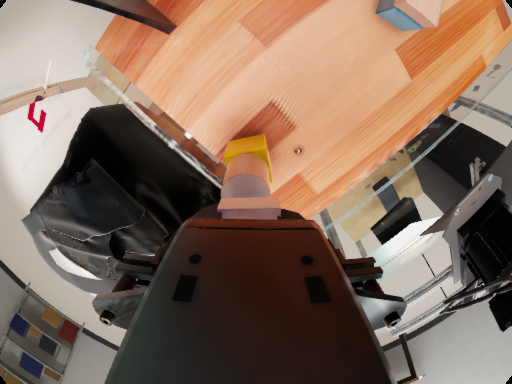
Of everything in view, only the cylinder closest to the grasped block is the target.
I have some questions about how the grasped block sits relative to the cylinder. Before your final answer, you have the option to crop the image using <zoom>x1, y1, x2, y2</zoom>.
<zoom>180, 170, 310, 300</zoom>
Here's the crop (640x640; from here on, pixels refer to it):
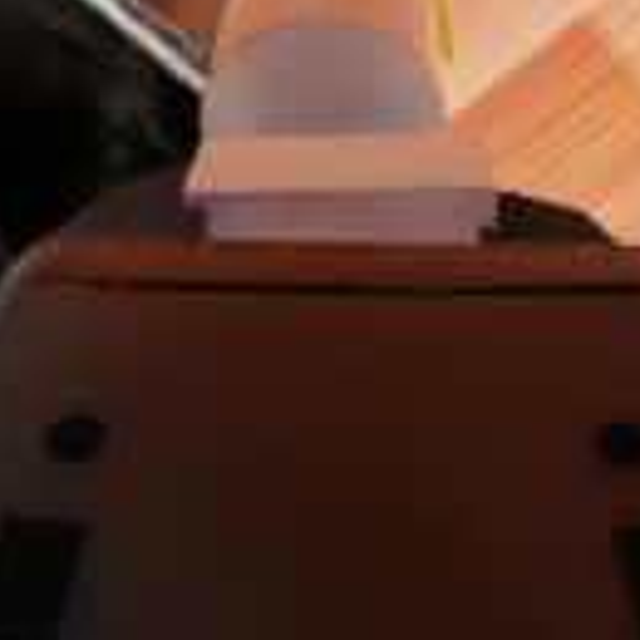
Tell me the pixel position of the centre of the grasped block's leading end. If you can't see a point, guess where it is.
[345, 257]
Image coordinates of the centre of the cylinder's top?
[322, 130]
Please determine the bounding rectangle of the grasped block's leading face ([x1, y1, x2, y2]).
[200, 129, 484, 370]
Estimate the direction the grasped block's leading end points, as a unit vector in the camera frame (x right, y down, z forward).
[-0.01, -0.33, 0.94]
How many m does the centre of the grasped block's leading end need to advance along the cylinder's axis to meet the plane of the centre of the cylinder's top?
0.0136 m
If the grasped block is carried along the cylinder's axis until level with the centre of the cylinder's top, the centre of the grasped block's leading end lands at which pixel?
[348, 185]
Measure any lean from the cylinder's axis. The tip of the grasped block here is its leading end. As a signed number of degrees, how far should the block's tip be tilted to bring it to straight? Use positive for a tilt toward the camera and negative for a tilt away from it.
+13°
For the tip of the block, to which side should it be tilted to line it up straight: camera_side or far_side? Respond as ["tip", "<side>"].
["tip", "camera_side"]
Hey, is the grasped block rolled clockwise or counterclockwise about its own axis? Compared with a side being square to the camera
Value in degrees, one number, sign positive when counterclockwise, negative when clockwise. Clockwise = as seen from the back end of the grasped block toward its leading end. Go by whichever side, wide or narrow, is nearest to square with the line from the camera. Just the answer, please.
4
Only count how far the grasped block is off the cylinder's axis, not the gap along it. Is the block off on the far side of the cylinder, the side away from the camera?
Yes
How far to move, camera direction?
7.6 mm toward the camera.
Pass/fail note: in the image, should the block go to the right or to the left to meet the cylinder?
To the left
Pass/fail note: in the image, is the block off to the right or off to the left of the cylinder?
Off to the right
